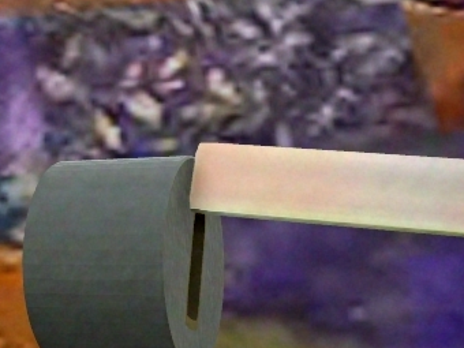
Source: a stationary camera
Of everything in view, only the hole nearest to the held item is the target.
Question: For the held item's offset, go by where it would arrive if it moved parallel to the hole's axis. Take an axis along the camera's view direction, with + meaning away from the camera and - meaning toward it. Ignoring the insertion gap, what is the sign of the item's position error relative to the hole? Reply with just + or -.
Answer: -
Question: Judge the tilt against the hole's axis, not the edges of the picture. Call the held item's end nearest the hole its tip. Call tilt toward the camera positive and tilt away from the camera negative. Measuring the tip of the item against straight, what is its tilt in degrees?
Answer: +8.6°
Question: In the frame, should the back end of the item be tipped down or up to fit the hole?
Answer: up
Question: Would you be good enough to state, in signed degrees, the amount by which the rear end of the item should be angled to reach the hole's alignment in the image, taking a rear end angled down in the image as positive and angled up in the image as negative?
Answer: -6.0°
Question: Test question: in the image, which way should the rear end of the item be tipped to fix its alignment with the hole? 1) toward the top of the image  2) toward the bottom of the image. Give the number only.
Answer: 1
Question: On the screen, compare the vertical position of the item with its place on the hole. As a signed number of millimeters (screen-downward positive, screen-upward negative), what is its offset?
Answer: -20.2 mm
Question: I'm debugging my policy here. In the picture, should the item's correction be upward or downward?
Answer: Downward
